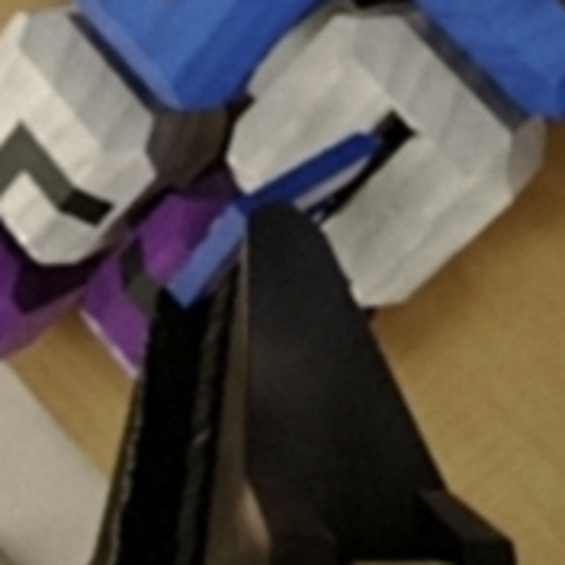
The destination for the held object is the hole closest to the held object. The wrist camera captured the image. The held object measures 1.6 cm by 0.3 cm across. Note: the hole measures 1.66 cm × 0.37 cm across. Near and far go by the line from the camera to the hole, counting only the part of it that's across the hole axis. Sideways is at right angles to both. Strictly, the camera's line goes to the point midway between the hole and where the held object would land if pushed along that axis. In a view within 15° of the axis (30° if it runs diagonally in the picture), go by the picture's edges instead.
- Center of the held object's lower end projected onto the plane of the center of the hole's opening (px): (356, 167)
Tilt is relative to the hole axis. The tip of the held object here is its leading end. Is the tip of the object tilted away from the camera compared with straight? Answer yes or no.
no
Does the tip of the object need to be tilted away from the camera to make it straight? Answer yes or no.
yes
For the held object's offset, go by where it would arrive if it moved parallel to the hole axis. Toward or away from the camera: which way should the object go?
Away from the camera
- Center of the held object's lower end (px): (346, 174)
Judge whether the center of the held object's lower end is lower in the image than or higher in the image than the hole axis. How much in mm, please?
0.1 mm higher
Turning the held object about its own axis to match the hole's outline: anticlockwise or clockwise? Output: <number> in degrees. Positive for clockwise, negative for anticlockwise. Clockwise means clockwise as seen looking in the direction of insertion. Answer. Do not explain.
+2.0
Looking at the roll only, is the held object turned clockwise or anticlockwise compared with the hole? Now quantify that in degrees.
2.0 deg anticlockwise
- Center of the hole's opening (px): (352, 171)
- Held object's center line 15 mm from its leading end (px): (256, 229)
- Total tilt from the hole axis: 19.5 deg
